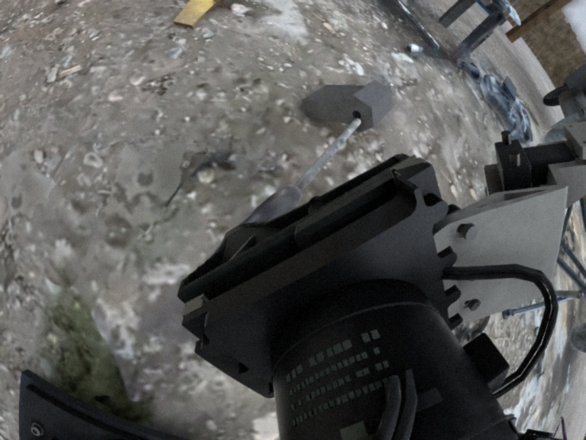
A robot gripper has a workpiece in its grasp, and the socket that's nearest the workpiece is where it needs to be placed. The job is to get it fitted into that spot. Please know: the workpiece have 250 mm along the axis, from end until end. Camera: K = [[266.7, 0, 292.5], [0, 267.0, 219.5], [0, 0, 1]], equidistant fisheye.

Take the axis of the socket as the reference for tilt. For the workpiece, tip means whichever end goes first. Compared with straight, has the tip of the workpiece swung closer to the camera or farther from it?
farther
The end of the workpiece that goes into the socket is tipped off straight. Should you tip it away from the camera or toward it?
toward
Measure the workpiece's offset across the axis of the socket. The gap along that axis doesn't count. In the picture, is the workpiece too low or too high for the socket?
It's too low in the picture.
